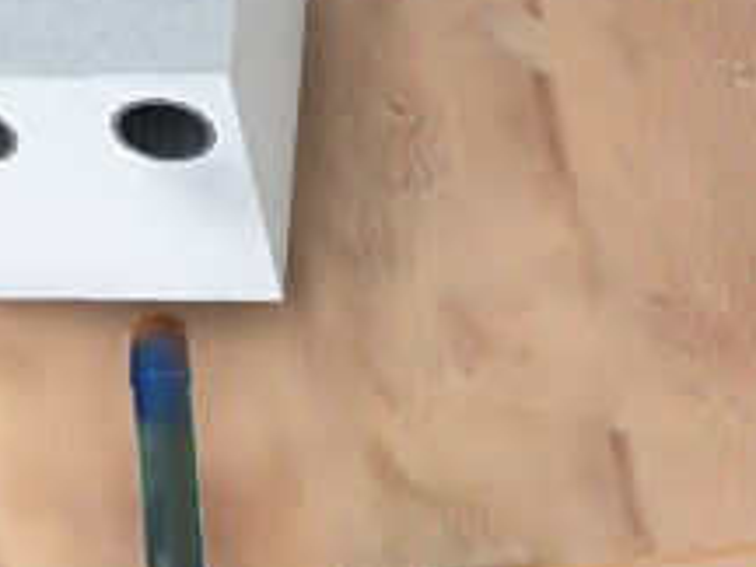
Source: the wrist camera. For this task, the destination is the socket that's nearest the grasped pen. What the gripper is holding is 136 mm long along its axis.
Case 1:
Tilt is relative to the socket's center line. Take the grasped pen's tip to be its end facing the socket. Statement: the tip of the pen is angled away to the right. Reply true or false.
false
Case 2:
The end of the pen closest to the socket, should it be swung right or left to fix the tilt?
It should be swung right.
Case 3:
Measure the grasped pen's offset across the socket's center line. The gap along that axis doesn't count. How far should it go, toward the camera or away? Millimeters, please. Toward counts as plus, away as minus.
+6.9 mm
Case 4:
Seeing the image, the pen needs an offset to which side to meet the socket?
The left
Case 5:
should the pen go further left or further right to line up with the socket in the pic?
further left
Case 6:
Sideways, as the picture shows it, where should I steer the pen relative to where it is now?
Further left
